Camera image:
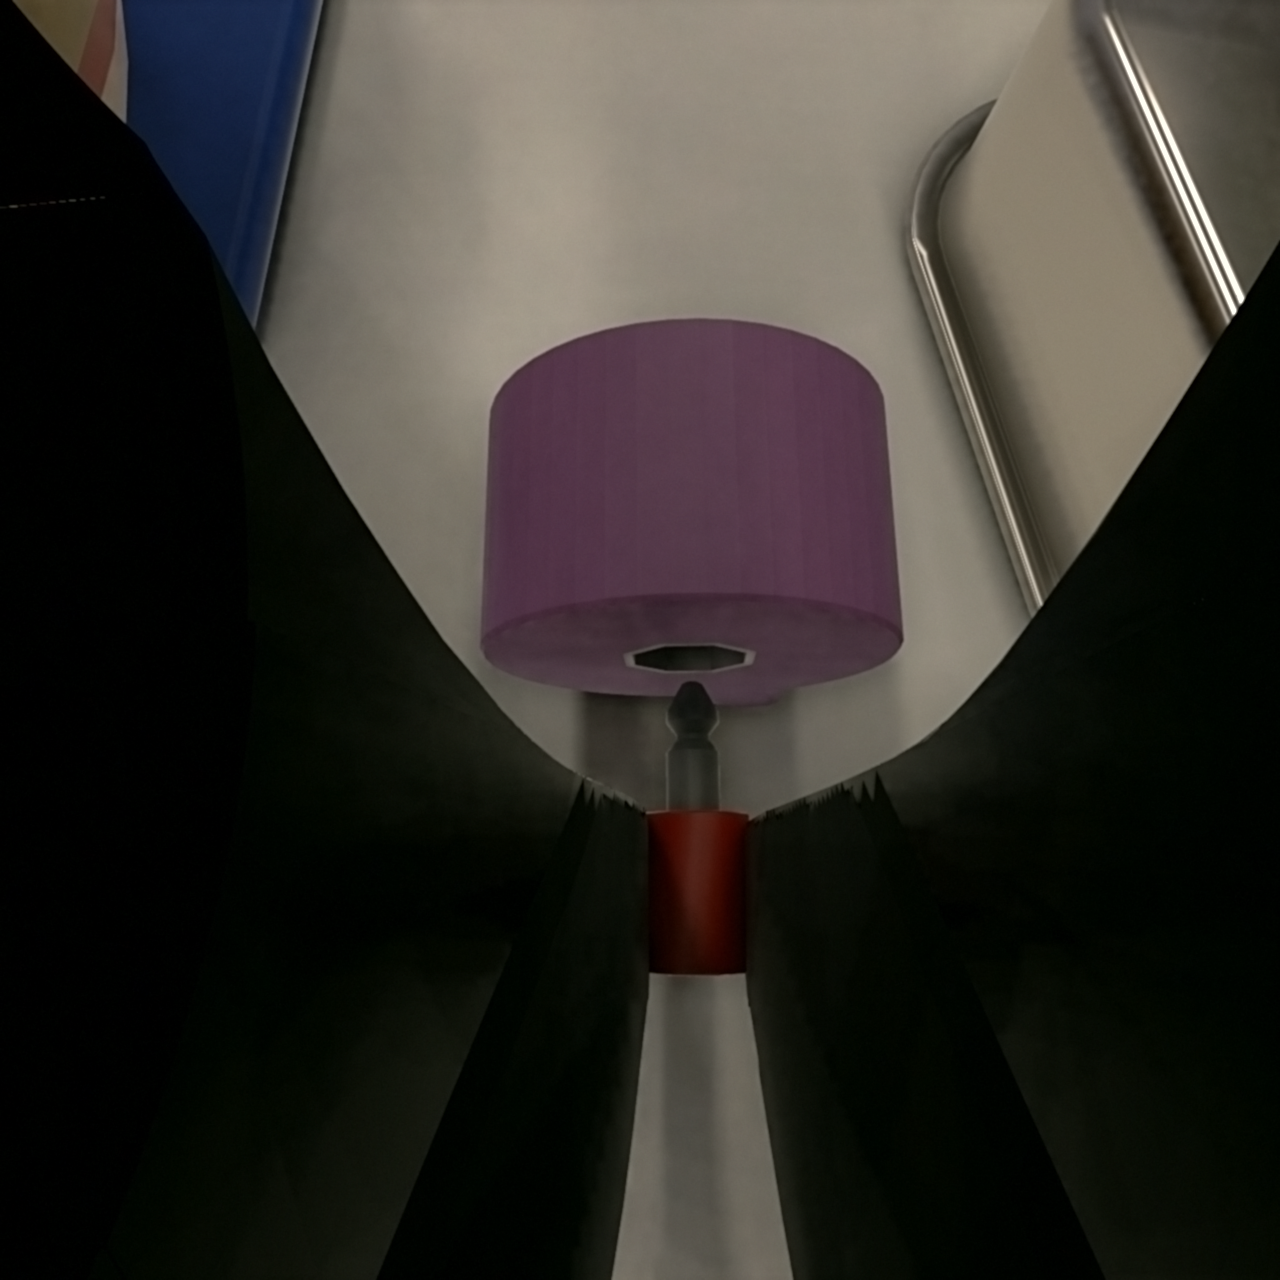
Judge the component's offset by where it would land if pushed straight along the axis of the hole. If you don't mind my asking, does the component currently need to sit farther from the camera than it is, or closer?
closer
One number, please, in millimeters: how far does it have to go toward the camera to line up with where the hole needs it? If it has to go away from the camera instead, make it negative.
+4 mm
